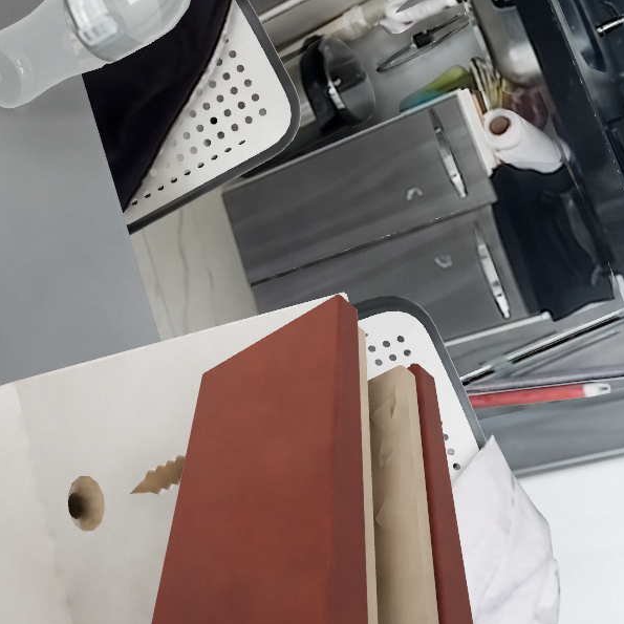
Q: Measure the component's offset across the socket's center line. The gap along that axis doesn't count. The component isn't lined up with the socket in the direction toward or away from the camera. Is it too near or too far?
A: Too near

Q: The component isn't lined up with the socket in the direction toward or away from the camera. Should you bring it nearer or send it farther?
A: Farther

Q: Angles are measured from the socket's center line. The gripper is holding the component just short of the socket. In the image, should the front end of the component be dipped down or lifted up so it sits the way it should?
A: up
